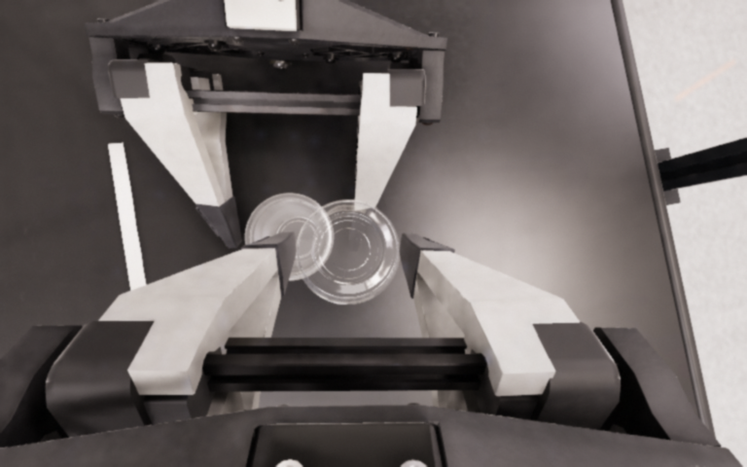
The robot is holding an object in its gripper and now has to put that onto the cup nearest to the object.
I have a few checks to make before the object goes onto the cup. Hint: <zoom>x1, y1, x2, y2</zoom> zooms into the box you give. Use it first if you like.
<zoom>180, 70, 490, 380</zoom>
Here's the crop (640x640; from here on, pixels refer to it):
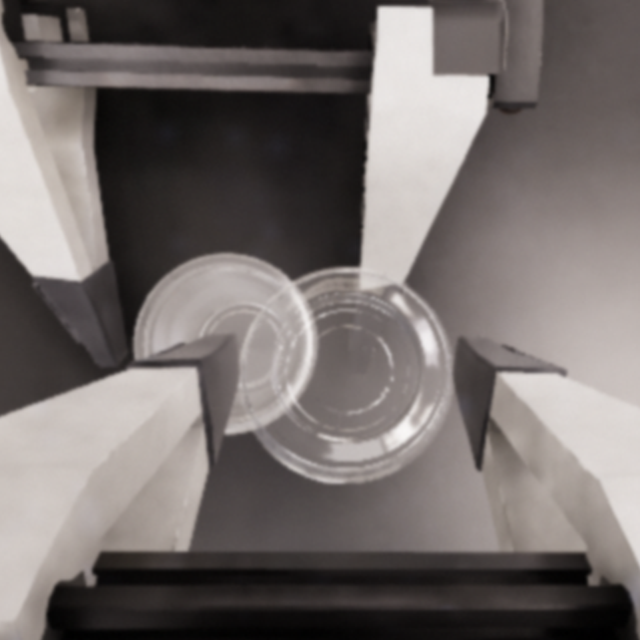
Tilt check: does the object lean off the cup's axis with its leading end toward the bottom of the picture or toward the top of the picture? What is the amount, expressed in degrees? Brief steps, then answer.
Leading end at (347, 372)
10 mm back along its center line: (347, 363)
If it were straight, that would be at (347, 372)
The difference has a component of 8.8 px toward the top of the picture
At about 4.84 px/mm, that's 8.8 / 4.84 = 1.8 mm
Its rear end leans asin(1.8 / 10) = 10° that way, so its leading end points toward the bottom of the picture
So: 10° down
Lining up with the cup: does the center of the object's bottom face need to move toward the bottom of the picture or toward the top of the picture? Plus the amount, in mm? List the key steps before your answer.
Leading end at (347, 372), cup at (225, 343)
Gap along the axis ≈ 18.9 mm
Pushed straight on, it lands at (346, 372)
Its miss has a component of 29.3 px toward the bottom of the picture
Scale that way ≈ 4.12 px/mm
Offset = 29.3 / 4.12 = 7.1 mm
So: 7.1 mm up
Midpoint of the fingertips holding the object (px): (347, 373)
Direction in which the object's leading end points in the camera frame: [-0.07, 0.23, 0.97]
